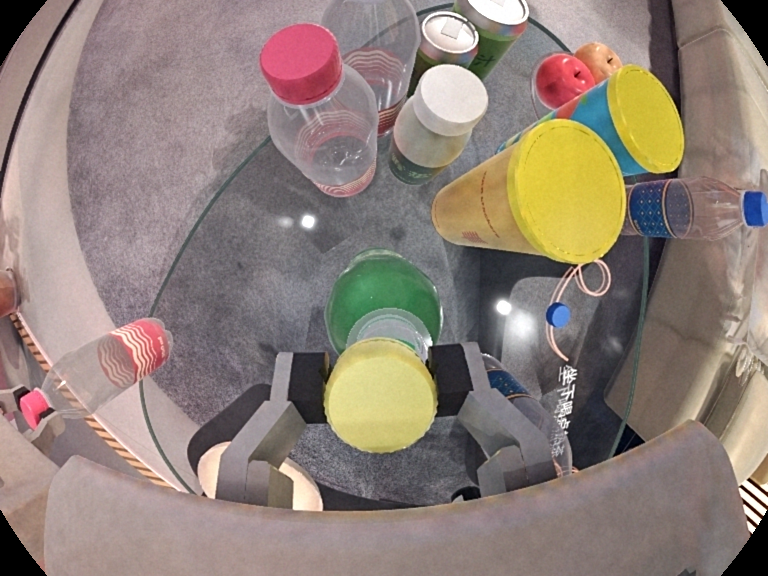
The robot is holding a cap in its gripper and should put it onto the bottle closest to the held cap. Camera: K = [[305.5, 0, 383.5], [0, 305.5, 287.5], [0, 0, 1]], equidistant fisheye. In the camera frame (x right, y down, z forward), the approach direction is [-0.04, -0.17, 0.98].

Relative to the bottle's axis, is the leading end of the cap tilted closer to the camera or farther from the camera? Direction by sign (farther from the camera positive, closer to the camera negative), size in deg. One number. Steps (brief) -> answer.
If it were straight, the cap would be seen about 28° from end-on
It's seen about 18° from end-on
Its rear end leans 28 - 18 = 10° closer to the camera, so its leading end points farther from the camera
=> 10
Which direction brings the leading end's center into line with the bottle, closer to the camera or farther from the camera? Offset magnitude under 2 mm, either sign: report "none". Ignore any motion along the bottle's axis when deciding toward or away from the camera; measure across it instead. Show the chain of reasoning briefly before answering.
Leading end at [379, 385], bottle at [392, 369]
Gap along the axis ≈ 4.7 mm
Pushed straight on, it lands at [379, 378]
Its miss has a component of 7.3 px farther from the camera
Scale that way ≈ 2.7 px/mm
Offset = 7.3 / 2.7 = 2.7 mm
=> closer
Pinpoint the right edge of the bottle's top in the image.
[431, 364]
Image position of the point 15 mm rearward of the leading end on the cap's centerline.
[380, 401]
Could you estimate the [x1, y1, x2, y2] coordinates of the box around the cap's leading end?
[331, 337, 428, 428]
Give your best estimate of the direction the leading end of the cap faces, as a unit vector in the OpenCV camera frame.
[-0.03, 0.00, 1.00]
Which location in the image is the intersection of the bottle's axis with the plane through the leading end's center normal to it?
[393, 375]
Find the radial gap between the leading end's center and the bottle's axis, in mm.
5.4 mm
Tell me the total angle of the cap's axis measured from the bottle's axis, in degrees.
10°
